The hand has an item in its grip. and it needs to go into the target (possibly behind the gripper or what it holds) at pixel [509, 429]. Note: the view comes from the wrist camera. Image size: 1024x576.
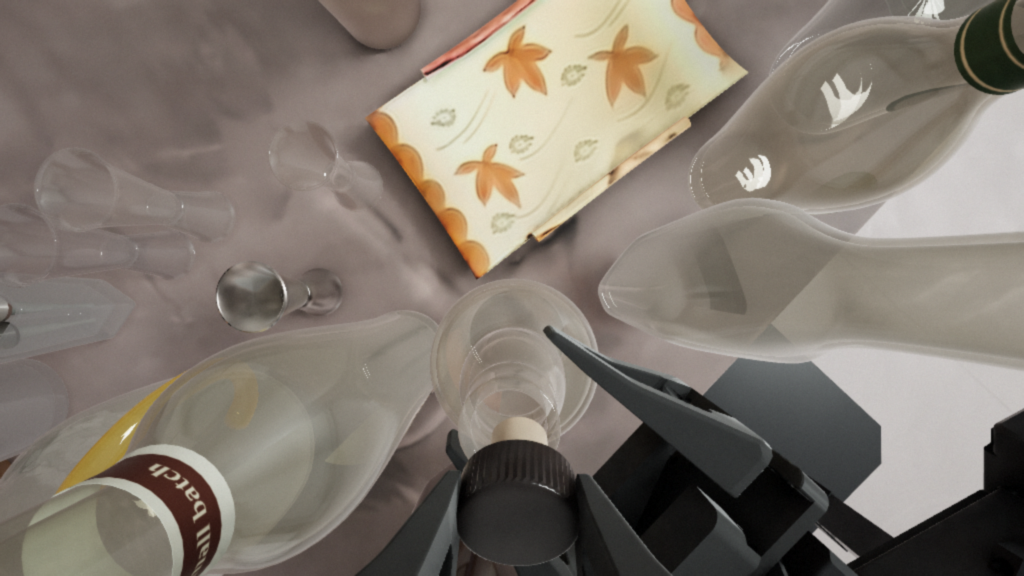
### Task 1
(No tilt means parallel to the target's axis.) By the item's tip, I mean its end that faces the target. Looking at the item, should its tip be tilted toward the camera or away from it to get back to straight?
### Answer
away

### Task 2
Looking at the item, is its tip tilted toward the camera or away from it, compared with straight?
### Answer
toward

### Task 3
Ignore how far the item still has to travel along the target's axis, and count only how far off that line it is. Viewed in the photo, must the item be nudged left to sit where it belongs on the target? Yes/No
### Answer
Yes

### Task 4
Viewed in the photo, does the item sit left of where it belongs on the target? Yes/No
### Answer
No
